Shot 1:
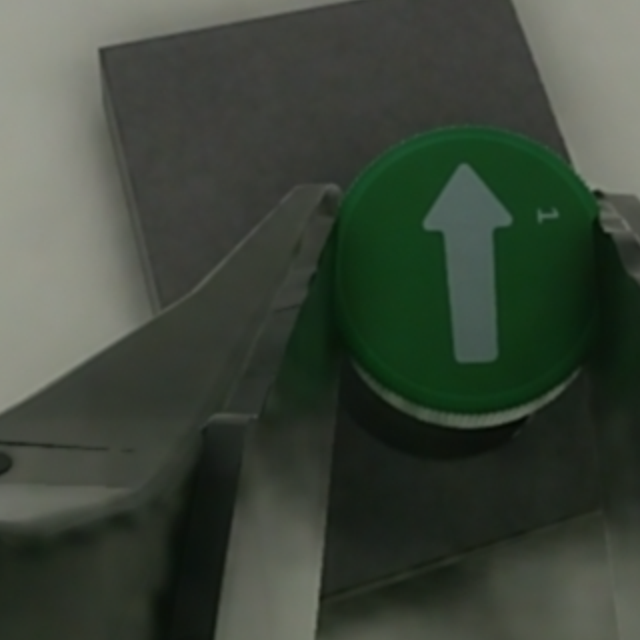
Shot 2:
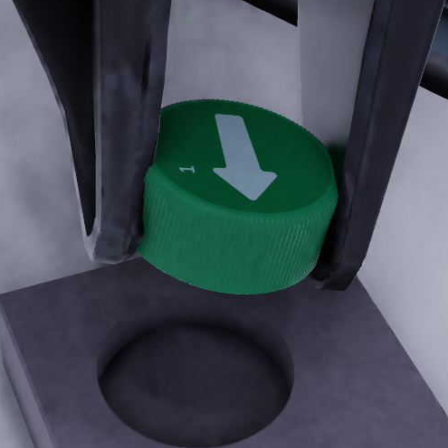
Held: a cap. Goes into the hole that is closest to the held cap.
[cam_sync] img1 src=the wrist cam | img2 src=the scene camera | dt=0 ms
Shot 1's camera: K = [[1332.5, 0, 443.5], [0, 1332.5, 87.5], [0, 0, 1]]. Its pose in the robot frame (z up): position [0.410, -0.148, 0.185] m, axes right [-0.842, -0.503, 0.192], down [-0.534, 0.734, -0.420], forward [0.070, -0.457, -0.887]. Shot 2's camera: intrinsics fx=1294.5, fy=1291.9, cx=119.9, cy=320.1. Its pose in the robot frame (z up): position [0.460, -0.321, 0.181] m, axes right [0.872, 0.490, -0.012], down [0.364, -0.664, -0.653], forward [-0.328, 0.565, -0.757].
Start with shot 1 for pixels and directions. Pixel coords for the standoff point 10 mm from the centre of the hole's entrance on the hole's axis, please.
[456, 313]
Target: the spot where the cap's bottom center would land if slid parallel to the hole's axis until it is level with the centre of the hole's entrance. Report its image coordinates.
[419, 352]
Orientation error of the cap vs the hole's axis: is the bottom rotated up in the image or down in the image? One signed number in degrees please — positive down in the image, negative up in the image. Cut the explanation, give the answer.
-7
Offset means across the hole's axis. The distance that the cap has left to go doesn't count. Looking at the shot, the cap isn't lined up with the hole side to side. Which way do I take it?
Right
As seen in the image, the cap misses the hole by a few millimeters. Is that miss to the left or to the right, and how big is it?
To the left, 2.7 mm
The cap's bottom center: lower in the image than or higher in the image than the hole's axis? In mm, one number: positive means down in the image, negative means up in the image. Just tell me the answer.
+2.5
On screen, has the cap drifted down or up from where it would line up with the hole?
Down
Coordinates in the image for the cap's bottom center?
[467, 285]
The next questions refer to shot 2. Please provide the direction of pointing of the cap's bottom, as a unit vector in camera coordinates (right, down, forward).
[-0.17, 0.73, 0.66]
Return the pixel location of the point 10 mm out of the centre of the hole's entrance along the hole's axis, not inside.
[197, 326]
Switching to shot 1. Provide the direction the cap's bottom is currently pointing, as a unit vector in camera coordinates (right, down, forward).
[-0.01, 0.32, 0.95]
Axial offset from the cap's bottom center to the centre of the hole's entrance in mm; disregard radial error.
29.3 mm
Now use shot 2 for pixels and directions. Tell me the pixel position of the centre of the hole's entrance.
[195, 367]
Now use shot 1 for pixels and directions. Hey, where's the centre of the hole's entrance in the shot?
[440, 334]
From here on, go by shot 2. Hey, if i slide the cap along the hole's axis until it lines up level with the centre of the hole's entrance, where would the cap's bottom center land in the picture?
[211, 354]
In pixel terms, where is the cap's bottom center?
[219, 226]
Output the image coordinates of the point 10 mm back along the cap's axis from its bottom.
[235, 170]
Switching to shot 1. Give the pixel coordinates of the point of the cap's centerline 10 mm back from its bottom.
[469, 268]
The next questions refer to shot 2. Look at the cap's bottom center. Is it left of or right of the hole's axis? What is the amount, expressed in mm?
right, 2.4 mm
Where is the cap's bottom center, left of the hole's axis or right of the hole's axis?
right
